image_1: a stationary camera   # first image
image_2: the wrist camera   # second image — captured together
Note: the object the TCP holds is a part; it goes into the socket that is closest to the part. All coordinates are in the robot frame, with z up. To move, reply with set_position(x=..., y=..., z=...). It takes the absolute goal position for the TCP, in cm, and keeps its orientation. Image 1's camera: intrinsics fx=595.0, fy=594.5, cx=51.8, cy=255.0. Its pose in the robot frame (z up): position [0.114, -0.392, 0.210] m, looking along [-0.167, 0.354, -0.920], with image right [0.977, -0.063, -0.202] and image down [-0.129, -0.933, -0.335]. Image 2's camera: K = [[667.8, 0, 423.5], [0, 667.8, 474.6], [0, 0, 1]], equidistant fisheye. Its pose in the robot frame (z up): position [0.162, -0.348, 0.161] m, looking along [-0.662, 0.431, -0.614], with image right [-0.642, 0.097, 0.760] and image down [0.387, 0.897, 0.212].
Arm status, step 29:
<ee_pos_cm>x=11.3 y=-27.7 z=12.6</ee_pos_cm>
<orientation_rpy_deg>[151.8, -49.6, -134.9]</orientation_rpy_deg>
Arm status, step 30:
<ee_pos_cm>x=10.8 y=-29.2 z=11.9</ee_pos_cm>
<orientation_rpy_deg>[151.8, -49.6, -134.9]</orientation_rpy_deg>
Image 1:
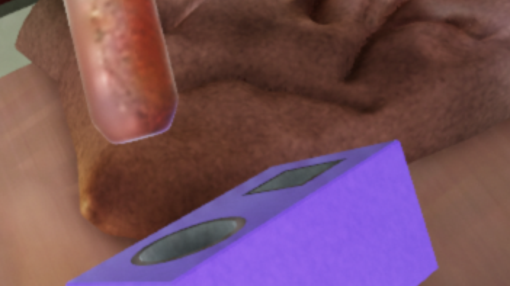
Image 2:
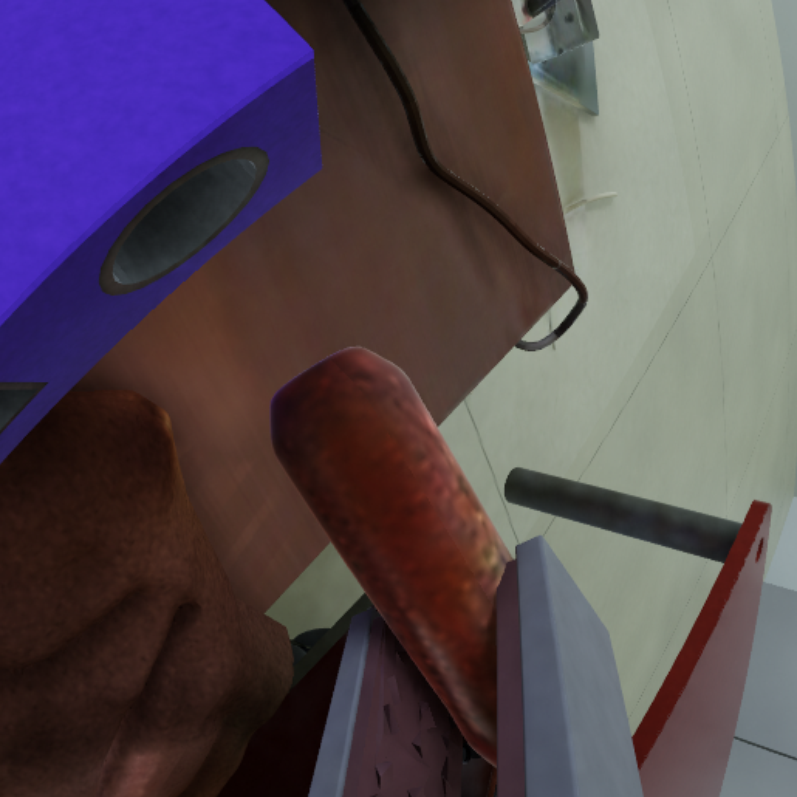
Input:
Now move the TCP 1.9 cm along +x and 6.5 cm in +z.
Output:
set_position(x=12.7, y=-29.2, z=18.4)

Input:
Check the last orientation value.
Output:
[151.8, -49.6, -134.9]
